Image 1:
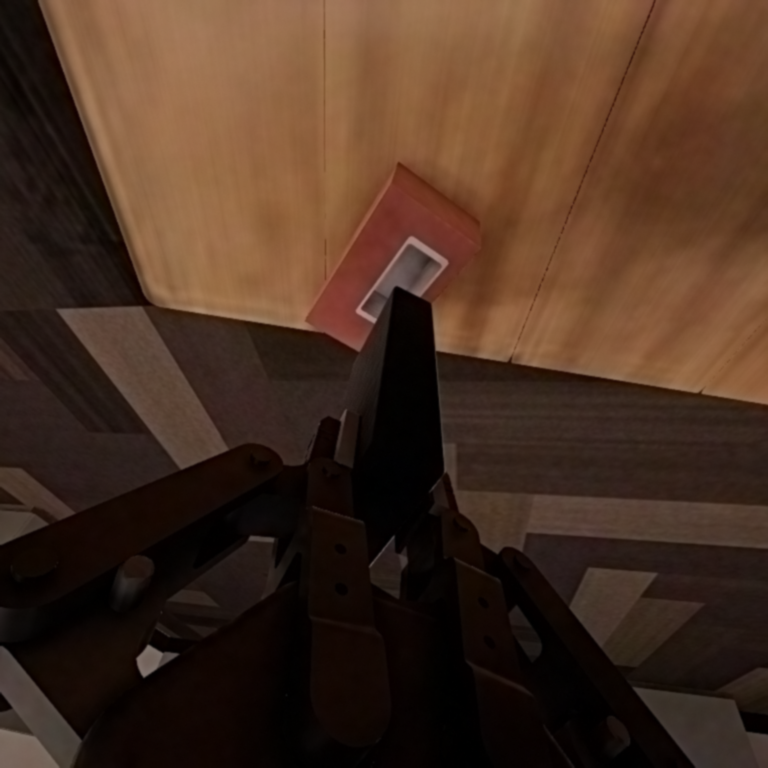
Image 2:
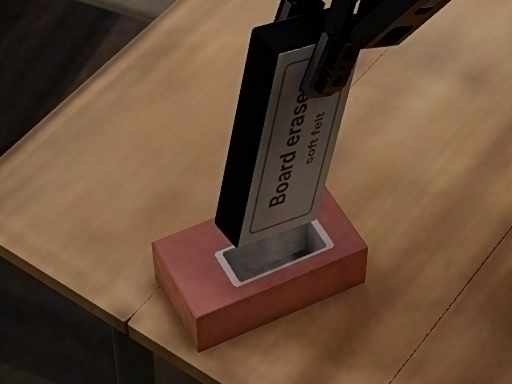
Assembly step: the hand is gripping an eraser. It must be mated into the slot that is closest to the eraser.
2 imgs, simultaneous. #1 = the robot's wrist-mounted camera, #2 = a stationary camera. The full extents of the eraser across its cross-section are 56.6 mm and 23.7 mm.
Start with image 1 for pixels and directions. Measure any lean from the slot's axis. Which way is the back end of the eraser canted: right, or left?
It's canted right.
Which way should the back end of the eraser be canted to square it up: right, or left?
It should be canted left.
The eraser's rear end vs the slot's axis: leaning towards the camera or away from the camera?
Towards
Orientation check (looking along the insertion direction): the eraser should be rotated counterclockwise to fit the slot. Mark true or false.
False
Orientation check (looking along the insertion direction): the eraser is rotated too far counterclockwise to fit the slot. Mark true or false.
True
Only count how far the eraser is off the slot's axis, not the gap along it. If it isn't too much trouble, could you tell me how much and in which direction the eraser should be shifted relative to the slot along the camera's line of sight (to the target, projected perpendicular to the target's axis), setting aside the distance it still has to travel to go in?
9 mm toward the camera
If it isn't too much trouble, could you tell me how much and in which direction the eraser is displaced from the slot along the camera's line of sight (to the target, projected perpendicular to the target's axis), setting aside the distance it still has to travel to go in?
9 mm away from the camera
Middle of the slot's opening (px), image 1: [399, 288]
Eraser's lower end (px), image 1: [391, 334]
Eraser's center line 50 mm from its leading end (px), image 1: [385, 378]
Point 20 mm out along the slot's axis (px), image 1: [395, 306]
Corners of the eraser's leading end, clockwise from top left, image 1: [395, 284], [433, 303], [387, 379], [353, 363]
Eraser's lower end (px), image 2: [265, 222]
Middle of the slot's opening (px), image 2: [274, 249]
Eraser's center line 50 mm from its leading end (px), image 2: [280, 155]
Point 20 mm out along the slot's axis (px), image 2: [274, 228]
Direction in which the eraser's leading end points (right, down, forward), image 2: [-0.16, 0.74, 0.65]
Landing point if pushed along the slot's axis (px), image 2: [265, 260]
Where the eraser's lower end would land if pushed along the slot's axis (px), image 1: [398, 301]
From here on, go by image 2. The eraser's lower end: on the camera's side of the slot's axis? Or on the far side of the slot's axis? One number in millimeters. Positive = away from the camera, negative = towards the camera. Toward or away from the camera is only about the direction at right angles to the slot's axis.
-8
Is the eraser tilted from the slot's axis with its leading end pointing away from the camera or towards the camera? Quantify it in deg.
Towards, 9 degrees
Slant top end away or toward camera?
toward
